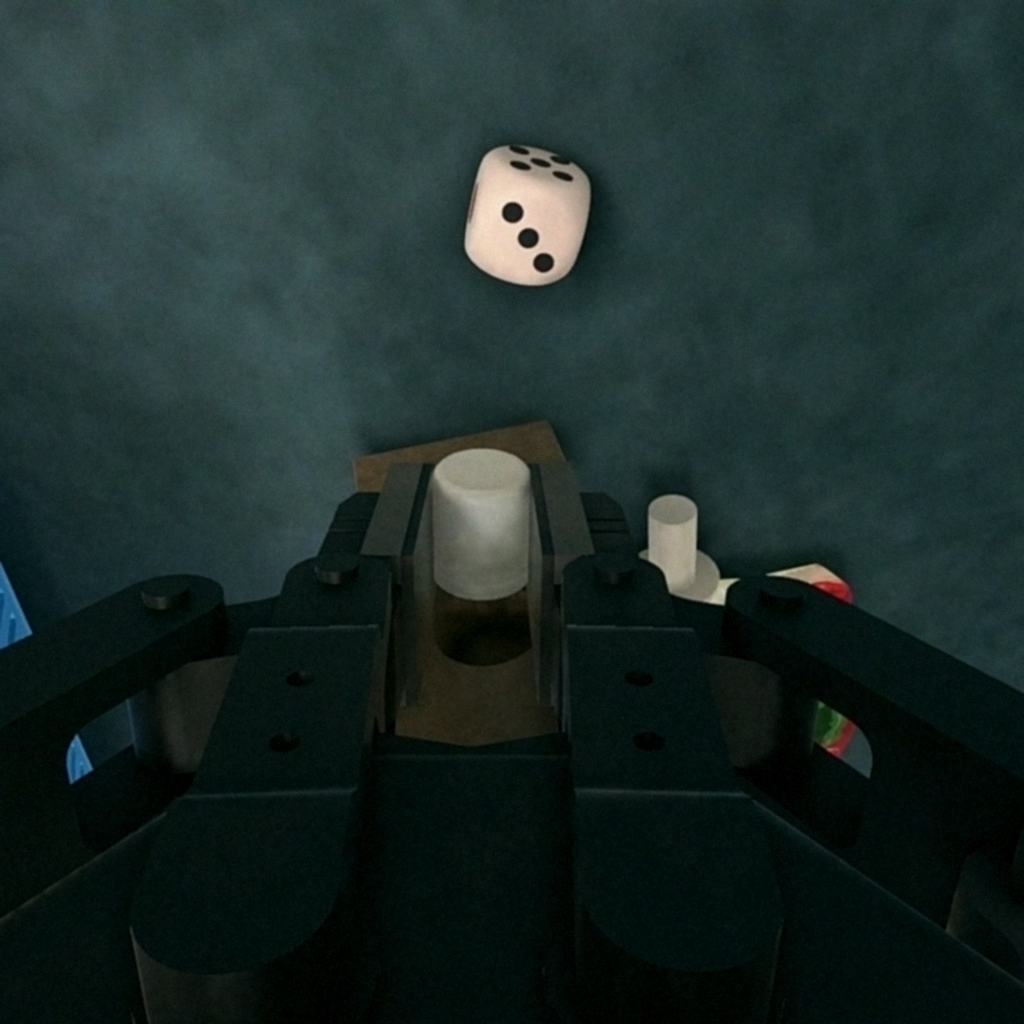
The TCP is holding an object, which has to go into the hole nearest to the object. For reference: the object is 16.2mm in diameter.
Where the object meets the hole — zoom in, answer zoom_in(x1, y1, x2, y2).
zoom_in(340, 410, 640, 710)
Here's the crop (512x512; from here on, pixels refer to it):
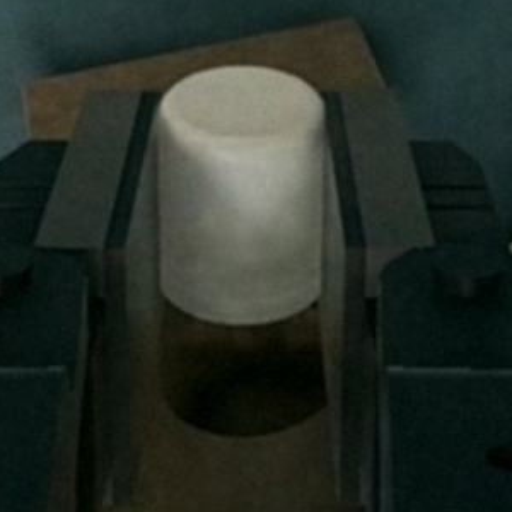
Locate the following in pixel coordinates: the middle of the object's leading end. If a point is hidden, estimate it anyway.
(242, 272)
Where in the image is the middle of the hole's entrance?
(252, 364)
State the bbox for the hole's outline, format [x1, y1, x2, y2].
[156, 297, 348, 436]
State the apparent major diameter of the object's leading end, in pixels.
172
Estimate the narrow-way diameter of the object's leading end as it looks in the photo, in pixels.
103
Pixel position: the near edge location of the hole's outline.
(263, 435)
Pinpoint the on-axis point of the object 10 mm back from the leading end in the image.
(242, 184)
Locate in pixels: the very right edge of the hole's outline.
(347, 348)
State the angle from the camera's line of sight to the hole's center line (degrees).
45
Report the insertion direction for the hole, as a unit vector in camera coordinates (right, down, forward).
[0.10, 0.77, 0.63]
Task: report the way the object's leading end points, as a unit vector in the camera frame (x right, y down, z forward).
[-0.02, 0.83, 0.55]
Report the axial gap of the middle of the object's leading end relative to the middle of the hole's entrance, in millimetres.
6
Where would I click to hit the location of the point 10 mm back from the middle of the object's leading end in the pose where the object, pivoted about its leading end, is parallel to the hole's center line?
(228, 191)
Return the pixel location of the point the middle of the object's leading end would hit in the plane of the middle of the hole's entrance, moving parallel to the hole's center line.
(249, 315)
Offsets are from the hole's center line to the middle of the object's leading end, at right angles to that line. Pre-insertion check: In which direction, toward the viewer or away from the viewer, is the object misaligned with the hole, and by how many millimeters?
Away from the viewer, 7 mm
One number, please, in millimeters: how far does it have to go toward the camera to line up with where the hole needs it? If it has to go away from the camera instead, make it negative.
+7 mm
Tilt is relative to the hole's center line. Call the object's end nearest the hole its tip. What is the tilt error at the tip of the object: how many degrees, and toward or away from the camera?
5° toward the camera
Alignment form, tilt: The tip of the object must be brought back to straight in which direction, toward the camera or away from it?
The tip must be brought back 5° away from the camera.
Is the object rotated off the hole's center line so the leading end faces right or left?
left
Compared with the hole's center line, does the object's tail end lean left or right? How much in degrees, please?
7° right
